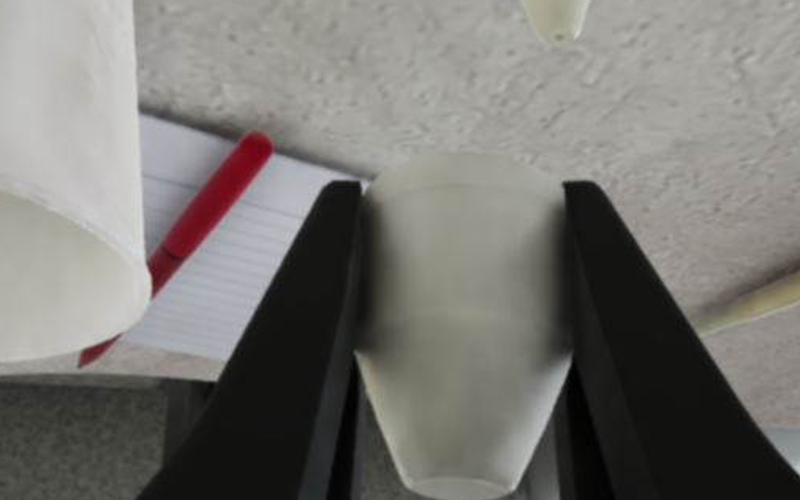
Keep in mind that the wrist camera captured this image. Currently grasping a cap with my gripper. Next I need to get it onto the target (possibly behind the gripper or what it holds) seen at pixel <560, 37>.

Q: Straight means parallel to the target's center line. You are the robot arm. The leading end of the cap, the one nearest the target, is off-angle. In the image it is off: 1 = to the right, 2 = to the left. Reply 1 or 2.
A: 1

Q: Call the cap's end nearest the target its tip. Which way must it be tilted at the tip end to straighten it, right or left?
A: left

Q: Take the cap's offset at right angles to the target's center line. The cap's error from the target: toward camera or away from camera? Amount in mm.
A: Away from camera, 3.6 mm.

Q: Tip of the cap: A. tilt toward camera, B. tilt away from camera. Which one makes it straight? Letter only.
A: A

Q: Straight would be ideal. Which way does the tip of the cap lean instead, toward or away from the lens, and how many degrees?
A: Away from the lens, 4°

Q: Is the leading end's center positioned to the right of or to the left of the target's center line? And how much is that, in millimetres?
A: left, 10.2 mm

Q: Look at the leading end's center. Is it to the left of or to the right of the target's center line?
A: left

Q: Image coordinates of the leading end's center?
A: (466, 208)

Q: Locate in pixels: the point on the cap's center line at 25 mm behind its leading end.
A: (459, 480)

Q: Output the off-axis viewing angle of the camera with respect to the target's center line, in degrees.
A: 54°

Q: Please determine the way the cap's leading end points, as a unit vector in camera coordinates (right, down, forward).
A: [0.05, -0.85, 0.52]

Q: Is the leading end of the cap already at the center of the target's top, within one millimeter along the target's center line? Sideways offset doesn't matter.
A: no

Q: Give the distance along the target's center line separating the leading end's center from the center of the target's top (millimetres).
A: 15.6 mm

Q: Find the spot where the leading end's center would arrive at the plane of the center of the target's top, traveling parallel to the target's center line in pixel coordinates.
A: (457, 70)

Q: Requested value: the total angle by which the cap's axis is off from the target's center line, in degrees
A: 5°
